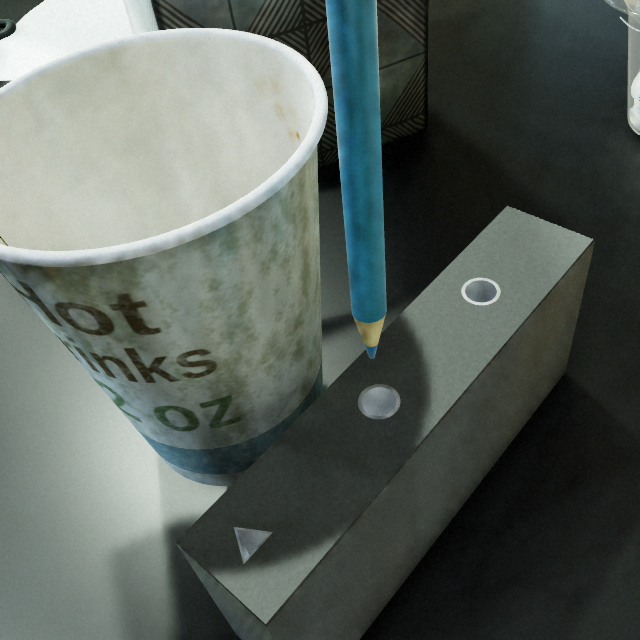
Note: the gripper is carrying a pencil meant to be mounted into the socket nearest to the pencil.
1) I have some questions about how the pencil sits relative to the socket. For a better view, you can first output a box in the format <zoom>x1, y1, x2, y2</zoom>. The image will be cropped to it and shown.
<zoom>270, 280, 460, 470</zoom>
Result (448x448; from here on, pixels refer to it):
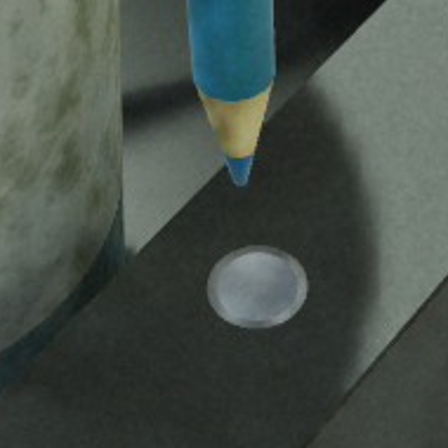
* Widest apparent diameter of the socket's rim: 82 px
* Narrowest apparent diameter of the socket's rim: 67 px
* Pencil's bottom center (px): (240, 182)
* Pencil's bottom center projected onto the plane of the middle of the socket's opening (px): (251, 282)
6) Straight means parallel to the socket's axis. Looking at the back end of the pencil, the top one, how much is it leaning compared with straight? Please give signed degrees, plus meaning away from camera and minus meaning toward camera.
+2°
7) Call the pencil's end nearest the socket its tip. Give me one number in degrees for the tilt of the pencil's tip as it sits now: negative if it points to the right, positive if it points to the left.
+2°
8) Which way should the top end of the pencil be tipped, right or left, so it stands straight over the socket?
It should be tipped left.
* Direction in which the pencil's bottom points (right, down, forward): [0.09, 0.69, 0.72]
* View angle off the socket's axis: 35°
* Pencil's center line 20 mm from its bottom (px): (231, 26)
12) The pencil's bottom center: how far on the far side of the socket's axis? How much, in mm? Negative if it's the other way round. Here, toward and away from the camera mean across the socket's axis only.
0
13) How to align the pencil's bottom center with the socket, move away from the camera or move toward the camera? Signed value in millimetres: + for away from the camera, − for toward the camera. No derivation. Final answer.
0
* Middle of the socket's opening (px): (257, 286)
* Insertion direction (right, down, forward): [0.12, 0.66, 0.74]
